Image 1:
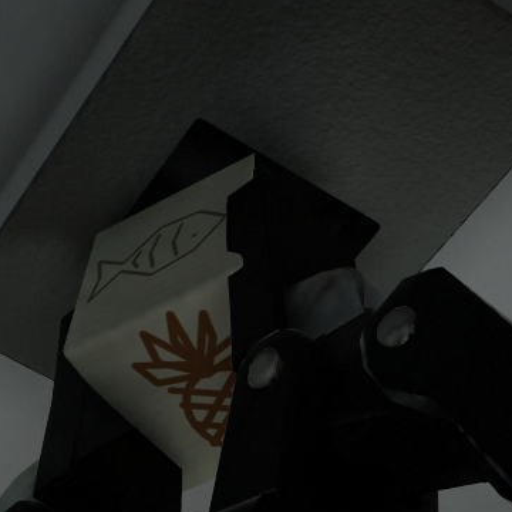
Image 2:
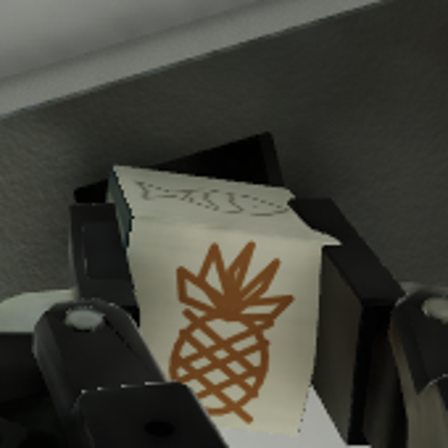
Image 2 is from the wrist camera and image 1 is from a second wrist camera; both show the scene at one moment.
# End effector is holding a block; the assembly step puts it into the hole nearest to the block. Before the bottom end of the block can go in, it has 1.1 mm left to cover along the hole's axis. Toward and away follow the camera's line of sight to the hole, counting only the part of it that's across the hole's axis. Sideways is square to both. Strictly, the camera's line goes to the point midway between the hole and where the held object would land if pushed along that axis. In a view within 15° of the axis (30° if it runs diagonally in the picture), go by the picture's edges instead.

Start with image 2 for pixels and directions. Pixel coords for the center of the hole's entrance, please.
(196, 254)
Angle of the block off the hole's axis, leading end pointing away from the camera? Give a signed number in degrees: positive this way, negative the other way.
1
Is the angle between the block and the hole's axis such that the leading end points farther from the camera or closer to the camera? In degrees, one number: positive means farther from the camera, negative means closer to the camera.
1
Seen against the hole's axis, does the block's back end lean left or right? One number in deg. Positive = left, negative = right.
0
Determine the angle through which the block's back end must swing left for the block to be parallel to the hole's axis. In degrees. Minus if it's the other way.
0
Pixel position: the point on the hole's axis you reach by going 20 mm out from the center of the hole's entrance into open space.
(219, 297)
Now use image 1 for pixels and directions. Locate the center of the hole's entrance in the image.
(232, 248)
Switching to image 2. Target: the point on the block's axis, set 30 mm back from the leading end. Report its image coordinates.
(218, 328)
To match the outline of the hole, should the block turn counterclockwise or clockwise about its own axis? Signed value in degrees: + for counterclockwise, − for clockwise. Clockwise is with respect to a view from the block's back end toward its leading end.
25
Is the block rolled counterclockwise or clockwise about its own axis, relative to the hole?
Clockwise
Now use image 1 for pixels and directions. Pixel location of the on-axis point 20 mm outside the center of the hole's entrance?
(224, 324)
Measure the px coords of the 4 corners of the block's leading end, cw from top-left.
(93, 233), (256, 149), (354, 292), (196, 365)
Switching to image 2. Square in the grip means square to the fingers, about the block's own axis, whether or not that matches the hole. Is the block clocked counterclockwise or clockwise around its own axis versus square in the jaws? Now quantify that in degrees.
Clockwise, 8°
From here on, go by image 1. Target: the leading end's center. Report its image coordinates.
(225, 263)
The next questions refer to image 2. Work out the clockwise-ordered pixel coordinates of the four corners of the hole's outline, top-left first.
(70, 190), (271, 130), (316, 316), (125, 371)
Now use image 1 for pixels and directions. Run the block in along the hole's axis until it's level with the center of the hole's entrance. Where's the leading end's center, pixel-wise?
(225, 259)
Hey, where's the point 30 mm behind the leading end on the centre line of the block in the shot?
(209, 383)
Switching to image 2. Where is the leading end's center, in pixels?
(184, 262)
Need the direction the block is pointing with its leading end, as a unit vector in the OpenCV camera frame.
[-0.06, -0.26, 0.96]
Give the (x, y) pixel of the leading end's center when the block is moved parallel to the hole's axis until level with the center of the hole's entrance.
(183, 259)
